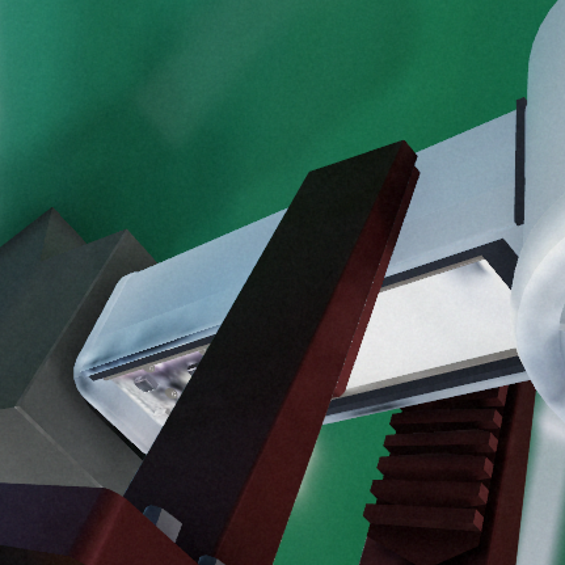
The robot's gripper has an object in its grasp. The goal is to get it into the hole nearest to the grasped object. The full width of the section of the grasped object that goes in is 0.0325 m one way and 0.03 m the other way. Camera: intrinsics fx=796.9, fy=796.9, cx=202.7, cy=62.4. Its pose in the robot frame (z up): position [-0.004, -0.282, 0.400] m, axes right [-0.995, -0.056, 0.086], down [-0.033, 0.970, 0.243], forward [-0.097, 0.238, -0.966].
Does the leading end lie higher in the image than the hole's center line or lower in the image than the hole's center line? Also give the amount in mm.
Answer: higher, 2.7 mm
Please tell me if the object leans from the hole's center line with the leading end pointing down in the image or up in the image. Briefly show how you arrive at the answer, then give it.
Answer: Leading end at [140, 362]
50 mm back along its center line: [310, 306]
If it were straight, that would be at [312, 324]
The difference has a component of 18.2 px up in the image
At about 5.54 px/mm, that's 18.2 / 5.54 = 3.3 mm
Its back end leans asin(3.3 / 50) = 4° that way, so its leading end points down in the image
=> down
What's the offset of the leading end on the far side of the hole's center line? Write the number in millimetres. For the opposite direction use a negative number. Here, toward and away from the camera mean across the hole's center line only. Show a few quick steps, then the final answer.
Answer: Leading end at [140, 362], hole at [149, 373]
Gap along the axis ≈ 4.0 mm
Pushed straight in, it lands at [129, 364]
Its miss has a component of 18.9 px closer to the camera
Scale that way ≈ 3.27 px/mm
Offset = 18.9 / 3.27 = 5.8 mm
=> -5.8
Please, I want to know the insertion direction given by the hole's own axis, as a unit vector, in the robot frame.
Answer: [0.62, 0.55, -0.56]
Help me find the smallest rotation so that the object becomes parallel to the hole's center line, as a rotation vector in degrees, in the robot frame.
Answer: [-3, 2, -2]
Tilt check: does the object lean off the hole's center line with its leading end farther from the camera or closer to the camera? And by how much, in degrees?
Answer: closer, 1°
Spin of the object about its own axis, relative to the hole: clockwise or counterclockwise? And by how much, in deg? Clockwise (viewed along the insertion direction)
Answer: counterclockwise, 1°
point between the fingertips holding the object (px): [423, 244]
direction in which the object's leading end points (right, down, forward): [-0.70, 0.43, 0.57]
